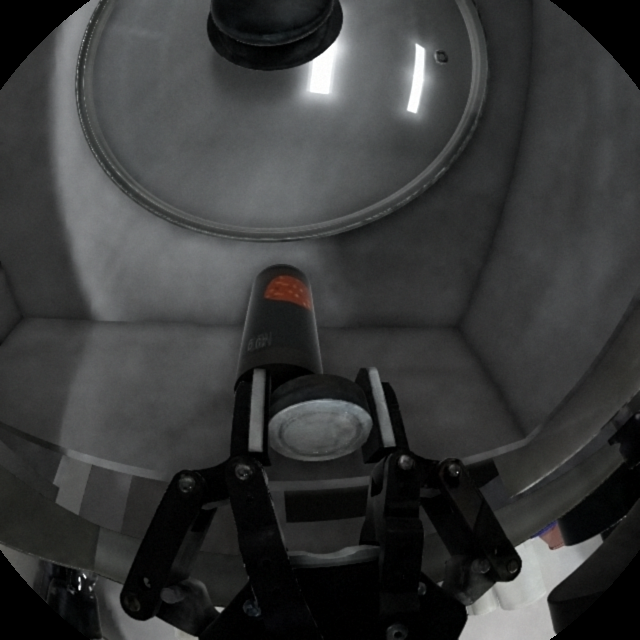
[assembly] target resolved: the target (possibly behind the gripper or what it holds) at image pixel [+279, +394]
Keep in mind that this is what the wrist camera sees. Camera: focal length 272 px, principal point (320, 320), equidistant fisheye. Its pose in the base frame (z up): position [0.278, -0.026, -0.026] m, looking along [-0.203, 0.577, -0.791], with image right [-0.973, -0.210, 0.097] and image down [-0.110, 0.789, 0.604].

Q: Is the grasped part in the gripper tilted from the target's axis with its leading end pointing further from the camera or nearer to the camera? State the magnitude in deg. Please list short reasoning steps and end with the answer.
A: If it were straight, the grasped part would be seen about 56° from end-on
It's seen about 51° from end-on
Its back end leans 56 - 51 = 5° nearer to the camera, so its leading end points further from the camera
So: Further, 5°
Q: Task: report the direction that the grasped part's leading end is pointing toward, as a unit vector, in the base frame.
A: [-0.03, 0.09, -1.00]
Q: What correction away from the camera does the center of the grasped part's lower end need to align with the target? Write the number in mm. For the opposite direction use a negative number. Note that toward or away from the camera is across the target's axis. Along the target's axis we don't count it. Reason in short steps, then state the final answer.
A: Leading end at (317, 409), target at (279, 394)
Gap along the axis ≈ 11.1 mm
Pushed straight on, it lands at (314, 388)
Its miss has a component of 4.6 px nearer to the camera
Scale that way ≈ 1.4 px/mm
Offset = 4.6 / 1.4 = 3.3 mm
So: +3.3
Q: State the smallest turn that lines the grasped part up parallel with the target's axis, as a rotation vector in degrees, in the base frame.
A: [-5, -1, 0]
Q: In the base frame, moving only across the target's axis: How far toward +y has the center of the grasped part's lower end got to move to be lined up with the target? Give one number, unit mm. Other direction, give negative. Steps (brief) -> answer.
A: Move to the right ≈ -15.3 mm, along [-0.98, -0.18, 0.00]
Move further from the camera ≈ 3.3 mm, along [-0.18, 0.98, 0.00]
y: -15.3 × -0.18 + 3.3 × 0.98 = 6.0 mm
So: +6.0
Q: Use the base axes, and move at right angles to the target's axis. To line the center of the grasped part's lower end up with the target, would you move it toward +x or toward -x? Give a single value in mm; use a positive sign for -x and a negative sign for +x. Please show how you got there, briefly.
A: Move to the right ≈ -15.3 mm, along [-0.98, -0.18, 0.00]
Move further from the camera ≈ 3.3 mm, along [-0.18, 0.98, 0.00]
x: -15.3 × -0.98 + 3.3 × -0.18 = 14.4 mm
So: -14.4
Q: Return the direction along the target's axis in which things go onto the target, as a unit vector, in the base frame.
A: [0.00, 0.00, -1.00]
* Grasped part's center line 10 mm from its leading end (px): (319, 429)
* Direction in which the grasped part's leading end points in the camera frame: [-0.09, -0.53, 0.84]
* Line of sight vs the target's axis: 53°
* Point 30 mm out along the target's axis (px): (280, 457)
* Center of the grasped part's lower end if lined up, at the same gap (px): (279, 415)
